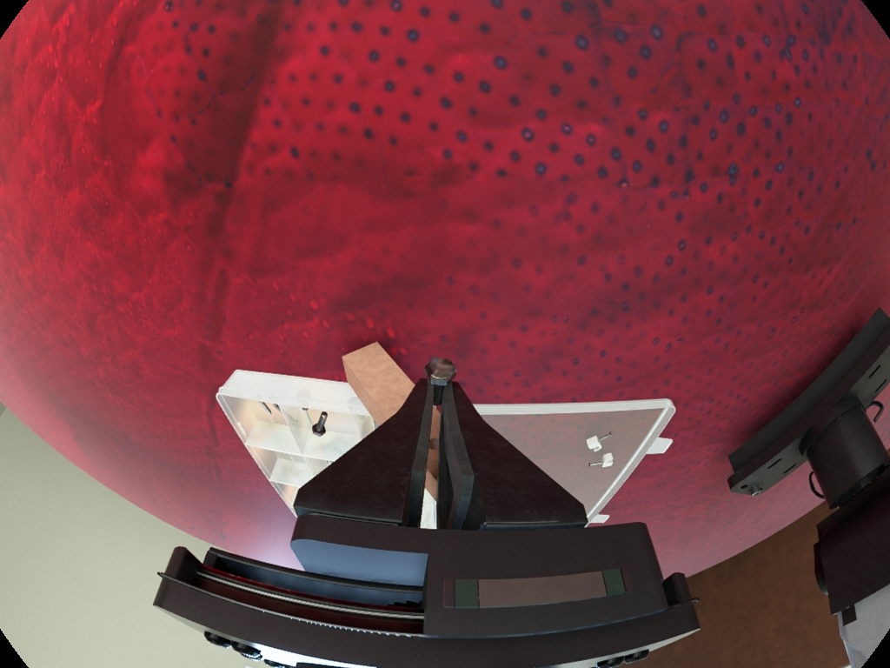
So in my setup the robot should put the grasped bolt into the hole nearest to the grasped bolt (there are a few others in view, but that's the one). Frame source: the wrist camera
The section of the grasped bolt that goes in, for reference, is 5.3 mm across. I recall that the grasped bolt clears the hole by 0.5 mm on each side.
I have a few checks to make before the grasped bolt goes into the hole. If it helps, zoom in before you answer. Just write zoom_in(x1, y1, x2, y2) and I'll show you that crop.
zoom_in(390, 340, 520, 470)
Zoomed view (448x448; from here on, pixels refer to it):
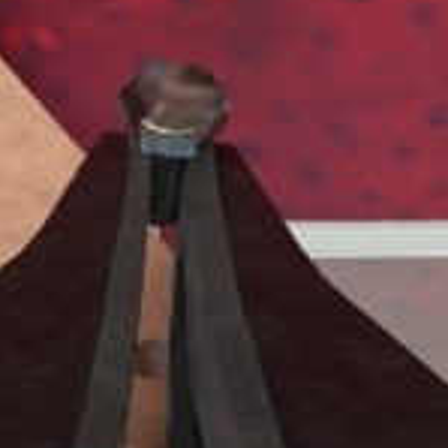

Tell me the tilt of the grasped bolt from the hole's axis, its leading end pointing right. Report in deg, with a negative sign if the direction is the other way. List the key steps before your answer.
Leading end at (159, 212)
20 mm back along its center line: (175, 98)
If it were straight, that would be at (161, 84)
The difference has a component of 14.0 px right
At about 10.05 px/mm, that's 14.0 / 10.05 = 1.4 mm
Its rear end leans asin(1.4 / 20) = 4° that way, so its leading end points left
=> -4

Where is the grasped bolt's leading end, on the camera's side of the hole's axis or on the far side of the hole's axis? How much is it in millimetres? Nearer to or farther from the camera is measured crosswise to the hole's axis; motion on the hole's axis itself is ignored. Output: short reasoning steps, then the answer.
Leading end at (159, 212), hole at (154, 359)
Gap along the axis ≈ 26.1 mm
Pushed straight in, it lands at (158, 343)
Its miss has a component of 15.5 px away from the camera
Scale that way ≈ 6.52 px/mm
Offset = 15.5 / 6.52 = 2.4 mm
=> far side, 2.4 mm

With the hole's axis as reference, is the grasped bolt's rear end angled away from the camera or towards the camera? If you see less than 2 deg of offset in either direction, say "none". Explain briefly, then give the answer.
Leading end at (159, 212)
20 mm back along its center line: (175, 98)
If it were straight, that would be at (161, 84)
The difference has a component of 13.6 px towards the camera
At about 7.05 px/mm, that's 13.6 / 7.05 = 1.9 mm
Its rear end leans asin(1.9 / 20) = 5° that way, so its leading end points away from the camera
=> towards

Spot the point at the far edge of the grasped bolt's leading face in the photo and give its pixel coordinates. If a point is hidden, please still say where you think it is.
(160, 193)

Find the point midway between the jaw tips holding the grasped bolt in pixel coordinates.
(163, 176)

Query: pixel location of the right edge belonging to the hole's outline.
(179, 359)

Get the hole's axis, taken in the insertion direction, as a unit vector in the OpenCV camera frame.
[-0.02, 0.77, 0.64]
